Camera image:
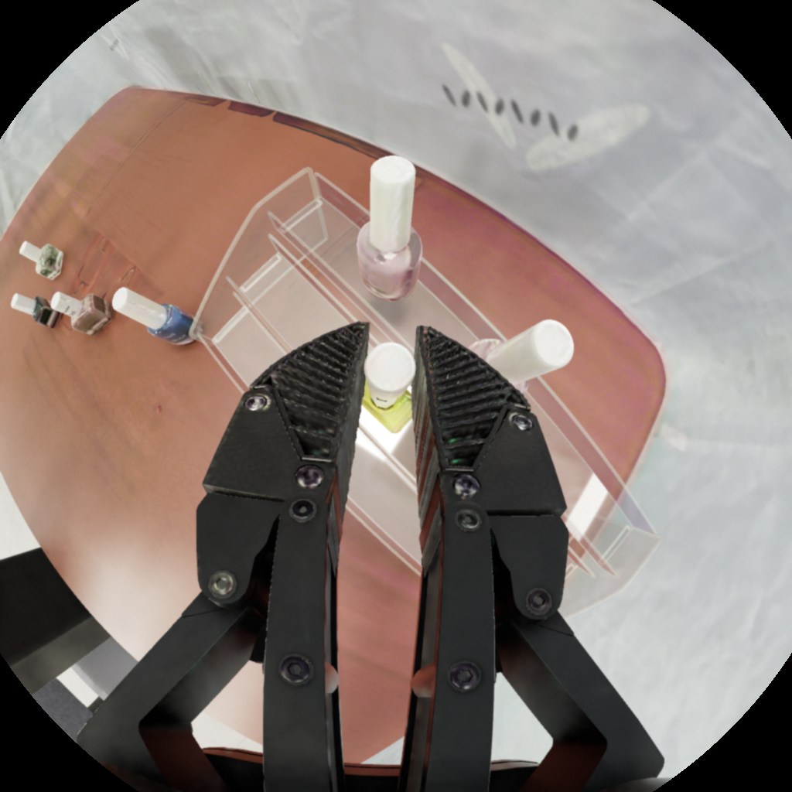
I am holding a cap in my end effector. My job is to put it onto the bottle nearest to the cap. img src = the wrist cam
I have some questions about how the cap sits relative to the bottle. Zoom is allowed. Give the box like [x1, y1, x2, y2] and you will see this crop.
[330, 340, 430, 440]
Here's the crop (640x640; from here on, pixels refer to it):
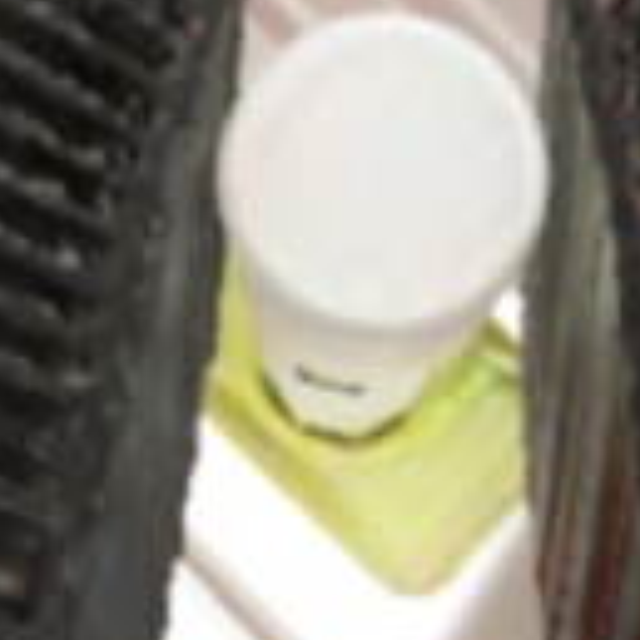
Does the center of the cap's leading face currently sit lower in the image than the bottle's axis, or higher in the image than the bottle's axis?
Higher
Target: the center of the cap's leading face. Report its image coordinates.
(370, 255)
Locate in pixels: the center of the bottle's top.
(347, 320)
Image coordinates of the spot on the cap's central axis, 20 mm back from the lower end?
(378, 203)
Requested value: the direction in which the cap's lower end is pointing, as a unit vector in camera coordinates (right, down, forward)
[-0.05, 0.09, 1.00]
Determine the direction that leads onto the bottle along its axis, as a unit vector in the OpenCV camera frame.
[-0.04, 0.08, 1.00]
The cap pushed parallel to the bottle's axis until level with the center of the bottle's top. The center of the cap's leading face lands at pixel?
(370, 259)
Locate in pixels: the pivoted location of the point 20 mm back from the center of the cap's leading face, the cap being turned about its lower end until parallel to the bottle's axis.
(376, 206)
